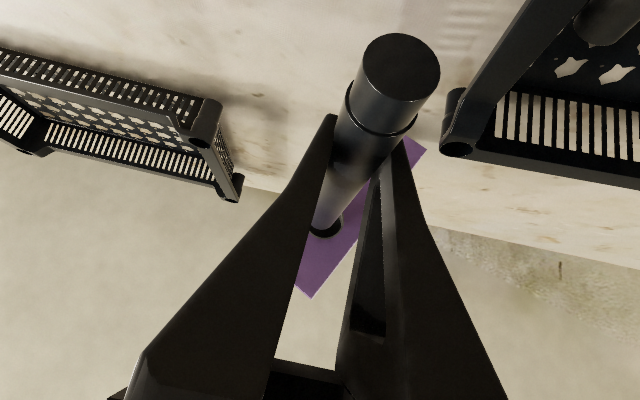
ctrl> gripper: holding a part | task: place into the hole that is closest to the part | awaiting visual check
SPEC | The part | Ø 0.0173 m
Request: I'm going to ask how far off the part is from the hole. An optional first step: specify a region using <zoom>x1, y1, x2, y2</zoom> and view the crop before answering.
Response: <zoom>270, 150, 370, 250</zoom>
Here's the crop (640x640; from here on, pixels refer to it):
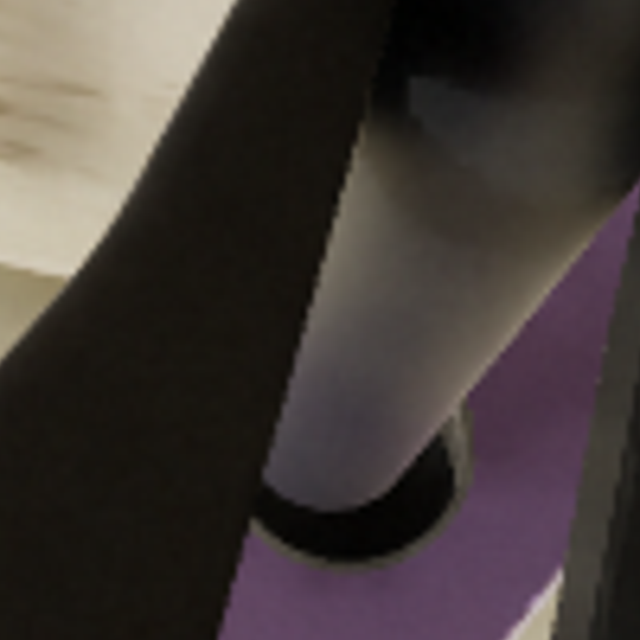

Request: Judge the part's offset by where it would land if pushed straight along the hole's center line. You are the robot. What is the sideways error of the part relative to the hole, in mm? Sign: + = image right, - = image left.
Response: -1.8 mm

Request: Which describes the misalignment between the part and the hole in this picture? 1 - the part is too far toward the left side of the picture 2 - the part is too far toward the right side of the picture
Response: 1

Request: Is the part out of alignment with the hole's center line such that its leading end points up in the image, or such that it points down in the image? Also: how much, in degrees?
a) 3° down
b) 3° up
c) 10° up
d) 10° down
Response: b

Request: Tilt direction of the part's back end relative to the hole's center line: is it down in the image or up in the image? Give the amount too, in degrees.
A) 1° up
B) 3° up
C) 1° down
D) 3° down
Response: D
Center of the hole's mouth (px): (347, 445)
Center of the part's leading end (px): (328, 421)
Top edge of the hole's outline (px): (347, 332)
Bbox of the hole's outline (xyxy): [230, 333, 465, 561]
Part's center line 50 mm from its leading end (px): (406, 276)
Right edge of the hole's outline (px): (465, 445)
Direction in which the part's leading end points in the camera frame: [-0.11, 0.26, 0.96]
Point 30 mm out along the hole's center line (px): (349, 356)
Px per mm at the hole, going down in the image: 9.8

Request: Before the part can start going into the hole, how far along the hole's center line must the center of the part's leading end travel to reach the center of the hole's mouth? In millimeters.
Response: Unclear when looking along the axis: probably 0 to 18 mm. A side view would help.
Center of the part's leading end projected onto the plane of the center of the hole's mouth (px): (329, 437)
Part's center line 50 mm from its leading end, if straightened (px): (326, 240)
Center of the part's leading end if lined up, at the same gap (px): (348, 429)
